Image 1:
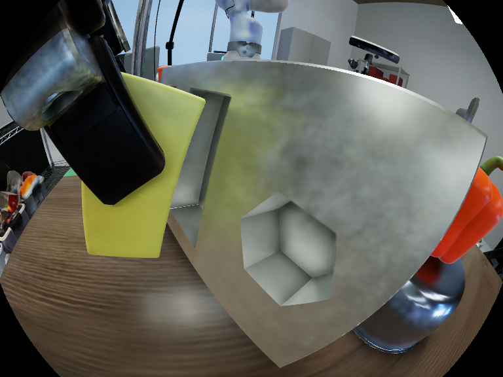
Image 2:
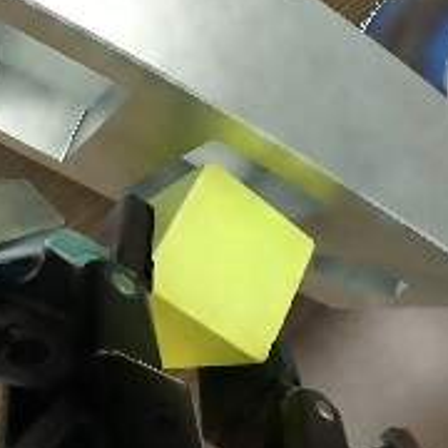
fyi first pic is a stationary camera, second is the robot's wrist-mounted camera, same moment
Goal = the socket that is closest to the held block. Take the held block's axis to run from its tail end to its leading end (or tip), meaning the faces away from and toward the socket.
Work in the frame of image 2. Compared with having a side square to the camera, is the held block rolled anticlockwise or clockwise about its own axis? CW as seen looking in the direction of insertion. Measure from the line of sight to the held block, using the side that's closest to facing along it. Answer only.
Clockwise
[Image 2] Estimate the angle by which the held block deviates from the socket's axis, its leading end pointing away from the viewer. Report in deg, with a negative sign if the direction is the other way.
11
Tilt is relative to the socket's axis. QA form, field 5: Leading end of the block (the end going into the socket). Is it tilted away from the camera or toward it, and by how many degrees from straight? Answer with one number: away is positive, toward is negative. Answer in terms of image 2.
11°
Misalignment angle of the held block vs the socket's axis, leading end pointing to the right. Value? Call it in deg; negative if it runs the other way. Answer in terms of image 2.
6
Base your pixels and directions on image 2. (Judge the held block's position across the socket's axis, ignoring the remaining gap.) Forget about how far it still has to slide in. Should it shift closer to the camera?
Yes
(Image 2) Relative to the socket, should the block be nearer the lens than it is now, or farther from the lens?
Nearer
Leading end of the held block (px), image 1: [167, 174]
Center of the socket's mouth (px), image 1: [189, 167]
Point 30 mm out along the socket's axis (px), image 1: [111, 171]
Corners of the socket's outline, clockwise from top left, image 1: [190, 87], [232, 94], [195, 249], [169, 208]
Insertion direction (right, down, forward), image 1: [0.71, -0.09, 0.70]
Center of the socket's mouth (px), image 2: [212, 198]
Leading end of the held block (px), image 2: [196, 233]
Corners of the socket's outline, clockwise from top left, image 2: [120, 191], [214, 138], [335, 209], [210, 237]
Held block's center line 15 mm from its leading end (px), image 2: [169, 284]
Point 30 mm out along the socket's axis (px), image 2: [167, 313]
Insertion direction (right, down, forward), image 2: [0.34, -0.90, 0.29]
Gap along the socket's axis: 9 mm
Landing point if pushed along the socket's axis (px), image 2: [209, 200]
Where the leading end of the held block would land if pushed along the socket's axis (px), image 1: [188, 173]
